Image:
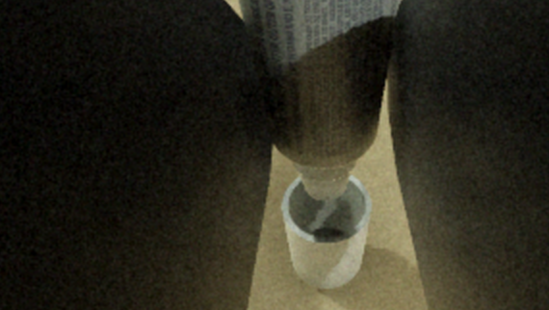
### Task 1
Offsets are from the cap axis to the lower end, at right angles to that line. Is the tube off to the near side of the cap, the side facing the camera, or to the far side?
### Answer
far
